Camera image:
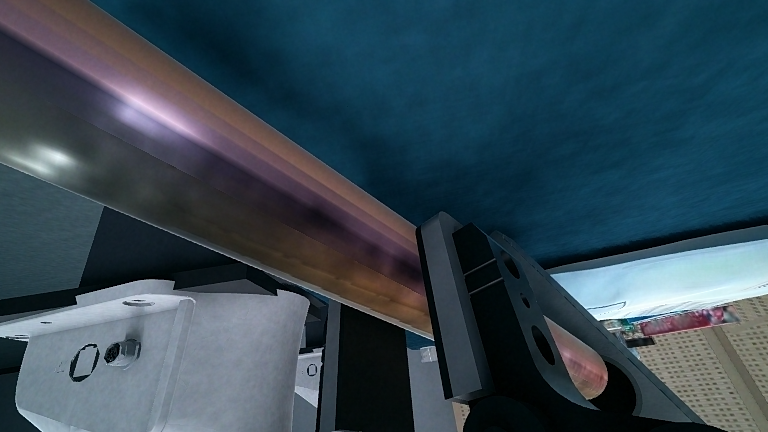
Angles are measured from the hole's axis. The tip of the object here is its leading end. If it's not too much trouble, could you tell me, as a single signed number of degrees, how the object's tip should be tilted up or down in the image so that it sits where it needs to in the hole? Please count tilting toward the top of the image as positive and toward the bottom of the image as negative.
+14°

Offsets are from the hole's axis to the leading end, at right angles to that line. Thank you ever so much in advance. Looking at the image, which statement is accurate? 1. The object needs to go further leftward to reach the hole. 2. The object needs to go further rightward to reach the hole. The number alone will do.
2

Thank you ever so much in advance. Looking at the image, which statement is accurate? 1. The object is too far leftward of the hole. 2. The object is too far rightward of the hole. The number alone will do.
1

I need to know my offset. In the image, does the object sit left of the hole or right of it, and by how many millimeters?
Left of it, 5.7 mm

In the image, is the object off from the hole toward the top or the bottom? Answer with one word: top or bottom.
top

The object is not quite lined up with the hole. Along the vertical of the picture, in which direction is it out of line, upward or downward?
Upward

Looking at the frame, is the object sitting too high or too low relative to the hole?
Too high

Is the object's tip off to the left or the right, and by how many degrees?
The right, 5°
